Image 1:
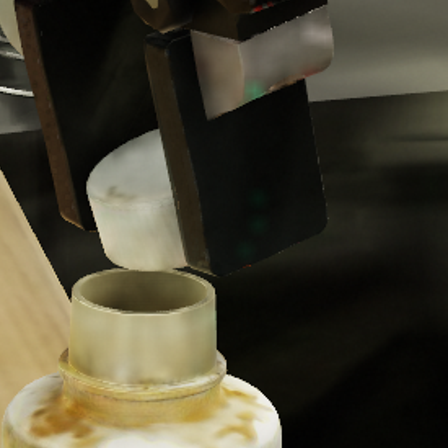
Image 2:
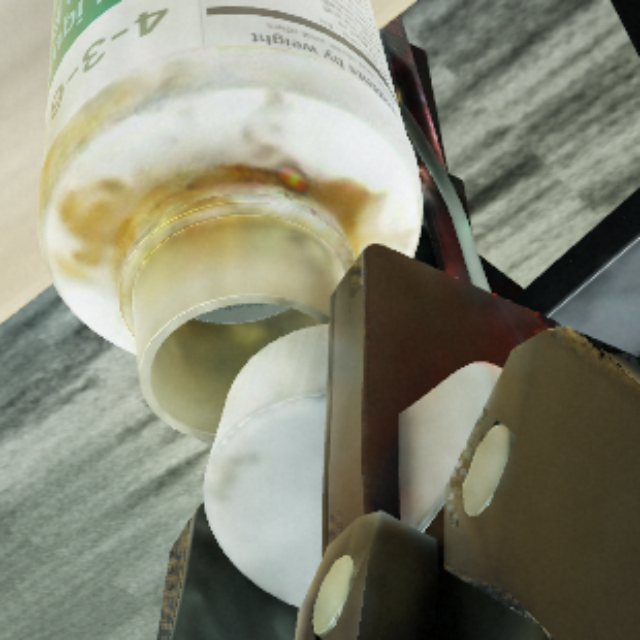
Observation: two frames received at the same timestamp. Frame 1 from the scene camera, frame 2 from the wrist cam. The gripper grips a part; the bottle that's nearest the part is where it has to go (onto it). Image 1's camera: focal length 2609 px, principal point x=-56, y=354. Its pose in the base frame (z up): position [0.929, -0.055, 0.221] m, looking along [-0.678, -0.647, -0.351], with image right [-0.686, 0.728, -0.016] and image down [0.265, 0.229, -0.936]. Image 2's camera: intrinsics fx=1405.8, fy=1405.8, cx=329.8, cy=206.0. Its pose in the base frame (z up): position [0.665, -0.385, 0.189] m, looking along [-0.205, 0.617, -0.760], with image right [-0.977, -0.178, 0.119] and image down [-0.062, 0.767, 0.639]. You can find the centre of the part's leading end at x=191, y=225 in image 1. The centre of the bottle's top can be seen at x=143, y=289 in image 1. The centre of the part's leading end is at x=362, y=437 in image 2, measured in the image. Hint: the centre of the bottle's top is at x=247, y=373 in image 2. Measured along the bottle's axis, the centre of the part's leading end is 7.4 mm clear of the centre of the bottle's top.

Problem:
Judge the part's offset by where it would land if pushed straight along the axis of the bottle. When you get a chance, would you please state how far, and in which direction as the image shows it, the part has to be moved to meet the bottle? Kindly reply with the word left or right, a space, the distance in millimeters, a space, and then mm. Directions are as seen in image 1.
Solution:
left 7.0 mm
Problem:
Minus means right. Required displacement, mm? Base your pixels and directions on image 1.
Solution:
7.0 mm
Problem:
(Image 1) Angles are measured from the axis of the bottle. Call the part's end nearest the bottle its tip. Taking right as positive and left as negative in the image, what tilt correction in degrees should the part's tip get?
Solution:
-17°
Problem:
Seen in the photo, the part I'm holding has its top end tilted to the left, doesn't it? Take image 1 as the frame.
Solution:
Yes
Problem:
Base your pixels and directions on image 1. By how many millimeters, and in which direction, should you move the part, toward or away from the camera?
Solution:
8.1 mm toward the camera
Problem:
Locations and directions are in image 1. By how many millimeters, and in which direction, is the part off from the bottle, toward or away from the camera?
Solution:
8.1 mm away from the camera
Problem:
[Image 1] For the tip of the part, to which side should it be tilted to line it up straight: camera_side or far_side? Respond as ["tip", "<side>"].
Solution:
["tip", "camera_side"]
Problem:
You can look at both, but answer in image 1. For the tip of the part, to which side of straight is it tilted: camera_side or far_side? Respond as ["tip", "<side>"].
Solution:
["tip", "far_side"]
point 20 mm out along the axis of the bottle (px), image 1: x=144, y=159
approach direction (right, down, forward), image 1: [0.02, 0.94, 0.35]
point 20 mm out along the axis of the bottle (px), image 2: x=264, y=540
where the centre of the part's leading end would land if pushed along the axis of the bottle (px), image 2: x=352, y=380
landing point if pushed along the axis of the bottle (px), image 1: x=190, y=272
